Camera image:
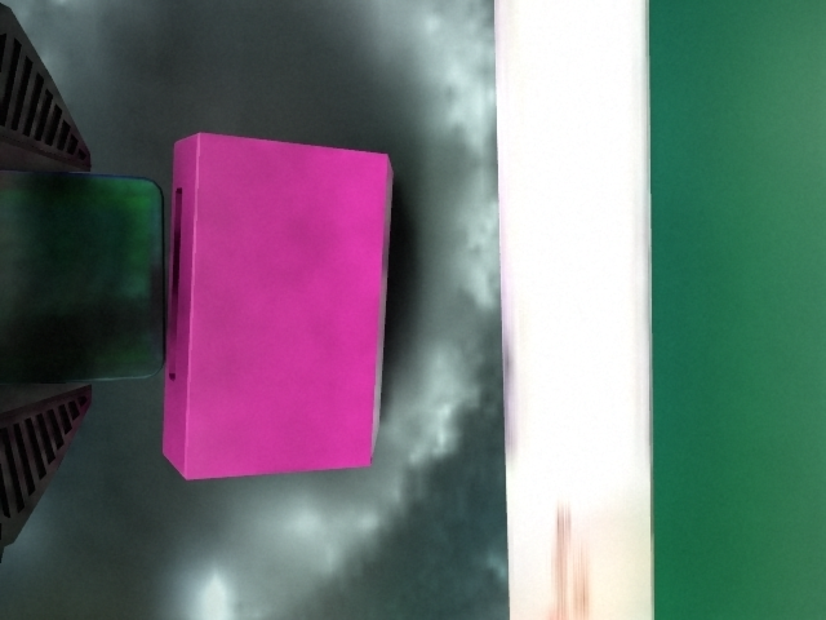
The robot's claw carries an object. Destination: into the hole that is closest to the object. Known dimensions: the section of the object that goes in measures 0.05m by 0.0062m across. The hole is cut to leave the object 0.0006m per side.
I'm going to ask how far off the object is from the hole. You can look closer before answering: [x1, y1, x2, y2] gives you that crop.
[0, 160, 370, 530]
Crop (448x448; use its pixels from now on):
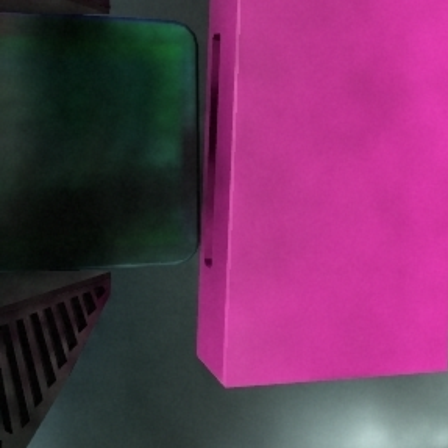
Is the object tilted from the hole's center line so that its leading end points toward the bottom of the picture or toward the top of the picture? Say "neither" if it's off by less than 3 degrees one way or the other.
neither
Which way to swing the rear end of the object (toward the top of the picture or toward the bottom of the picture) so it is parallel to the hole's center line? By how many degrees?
1.8 degrees up
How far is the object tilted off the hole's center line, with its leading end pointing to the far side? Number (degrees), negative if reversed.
1.1
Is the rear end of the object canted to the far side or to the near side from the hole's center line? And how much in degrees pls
1.1 degrees to the near side
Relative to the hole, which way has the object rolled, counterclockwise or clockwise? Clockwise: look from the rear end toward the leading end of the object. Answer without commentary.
counterclockwise
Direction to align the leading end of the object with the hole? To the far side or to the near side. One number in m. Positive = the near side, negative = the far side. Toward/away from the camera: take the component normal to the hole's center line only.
-0.009
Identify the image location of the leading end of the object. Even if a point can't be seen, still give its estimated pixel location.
(196, 143)
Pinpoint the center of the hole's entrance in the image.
(212, 151)
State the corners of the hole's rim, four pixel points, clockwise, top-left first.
(212, 34), (220, 32), (211, 269), (204, 264)
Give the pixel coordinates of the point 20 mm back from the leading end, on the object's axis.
(94, 143)
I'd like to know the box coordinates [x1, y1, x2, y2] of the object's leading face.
[192, 29, 200, 255]
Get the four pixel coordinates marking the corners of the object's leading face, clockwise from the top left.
(192, 32), (199, 29), (200, 255), (193, 253)
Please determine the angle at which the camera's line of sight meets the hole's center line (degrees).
77.4
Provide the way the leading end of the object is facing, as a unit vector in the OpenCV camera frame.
[0.87, -0.01, 0.49]
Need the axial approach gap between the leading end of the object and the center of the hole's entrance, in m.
0.005
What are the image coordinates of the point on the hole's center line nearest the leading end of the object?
(187, 150)
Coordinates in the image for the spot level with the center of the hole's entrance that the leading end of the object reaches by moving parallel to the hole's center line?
(221, 144)
